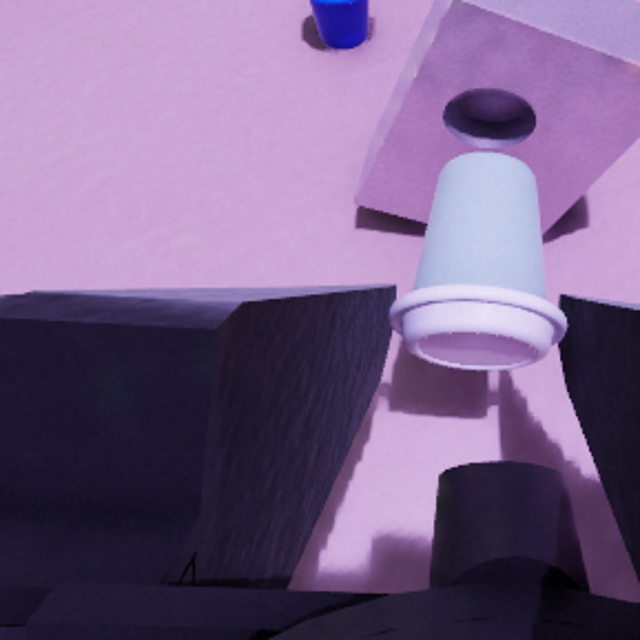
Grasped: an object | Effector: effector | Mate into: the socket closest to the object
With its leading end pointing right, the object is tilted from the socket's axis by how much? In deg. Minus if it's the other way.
-1

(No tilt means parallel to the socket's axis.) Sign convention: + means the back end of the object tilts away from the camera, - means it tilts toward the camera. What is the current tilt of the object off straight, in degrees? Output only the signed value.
+4

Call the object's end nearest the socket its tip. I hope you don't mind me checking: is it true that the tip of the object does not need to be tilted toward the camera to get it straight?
Yes

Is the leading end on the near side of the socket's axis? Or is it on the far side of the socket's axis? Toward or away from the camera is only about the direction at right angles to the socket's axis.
Near side

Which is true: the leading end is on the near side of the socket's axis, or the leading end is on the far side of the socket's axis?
Near side

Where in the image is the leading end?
(488, 175)

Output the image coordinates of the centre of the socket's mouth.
(489, 119)

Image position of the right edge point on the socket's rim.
(536, 123)

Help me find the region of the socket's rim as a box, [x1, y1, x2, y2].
[443, 88, 536, 148]

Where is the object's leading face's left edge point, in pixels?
(440, 171)

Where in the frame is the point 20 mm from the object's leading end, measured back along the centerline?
(482, 250)

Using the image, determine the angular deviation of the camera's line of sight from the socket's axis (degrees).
50°

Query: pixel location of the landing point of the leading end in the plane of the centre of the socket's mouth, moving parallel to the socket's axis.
(493, 110)

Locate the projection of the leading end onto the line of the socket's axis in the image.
(483, 184)
